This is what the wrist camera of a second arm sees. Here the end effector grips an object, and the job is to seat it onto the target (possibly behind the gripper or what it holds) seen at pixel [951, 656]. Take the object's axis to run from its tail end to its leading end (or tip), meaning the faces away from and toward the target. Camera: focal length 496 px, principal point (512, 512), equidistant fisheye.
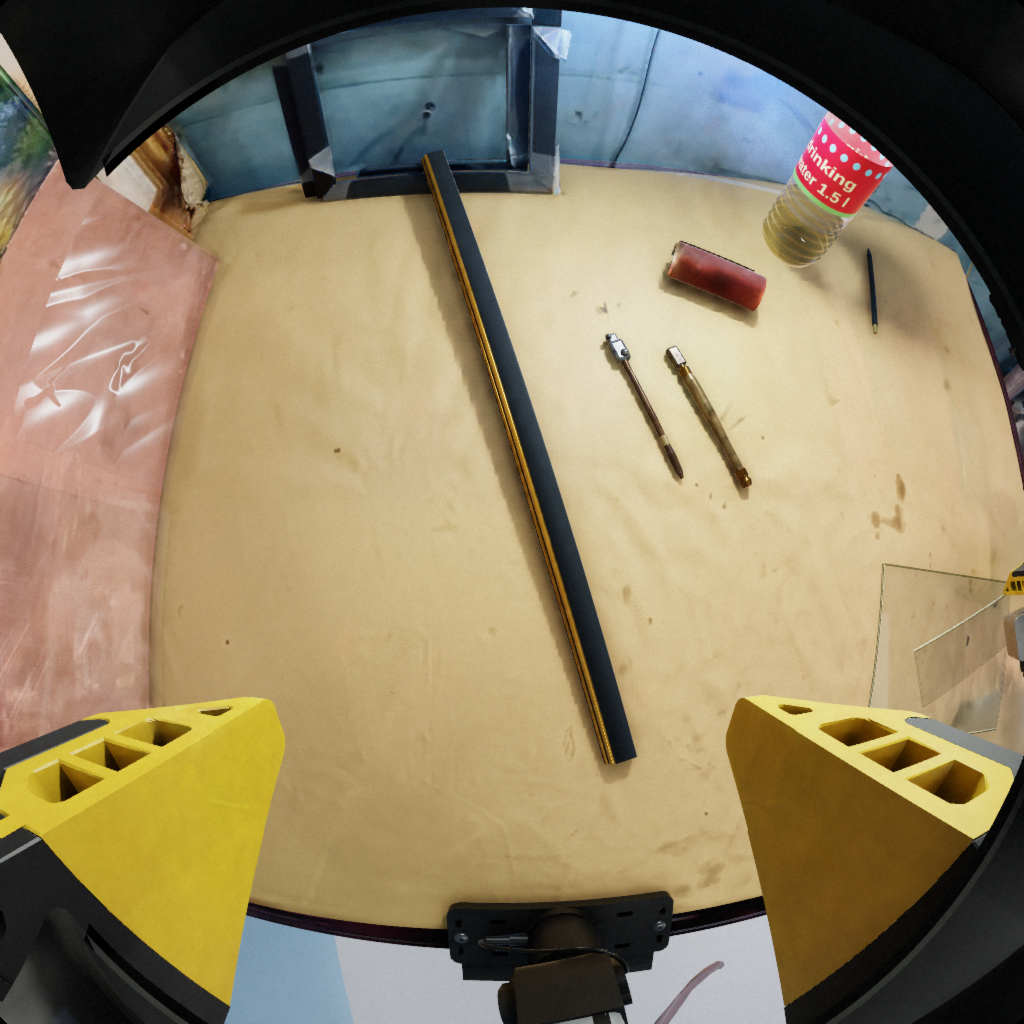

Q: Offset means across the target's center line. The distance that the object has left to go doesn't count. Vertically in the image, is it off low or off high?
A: High
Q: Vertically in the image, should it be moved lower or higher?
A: Lower
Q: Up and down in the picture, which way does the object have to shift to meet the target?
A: Down
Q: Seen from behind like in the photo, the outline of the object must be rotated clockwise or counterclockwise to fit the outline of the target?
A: clockwise
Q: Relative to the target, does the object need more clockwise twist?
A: Yes.
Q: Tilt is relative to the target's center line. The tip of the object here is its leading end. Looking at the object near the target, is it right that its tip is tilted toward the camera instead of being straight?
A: Yes
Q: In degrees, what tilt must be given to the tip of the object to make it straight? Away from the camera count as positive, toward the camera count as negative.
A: +2°
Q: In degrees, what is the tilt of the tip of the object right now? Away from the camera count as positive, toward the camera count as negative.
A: -2°
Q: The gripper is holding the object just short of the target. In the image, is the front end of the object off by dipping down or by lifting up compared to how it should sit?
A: down
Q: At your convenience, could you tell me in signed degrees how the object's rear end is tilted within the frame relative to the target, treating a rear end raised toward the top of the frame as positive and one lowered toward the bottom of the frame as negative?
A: +3°
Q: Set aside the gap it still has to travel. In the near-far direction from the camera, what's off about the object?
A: It's too near the camera.
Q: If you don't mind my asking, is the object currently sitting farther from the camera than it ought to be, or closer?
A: closer
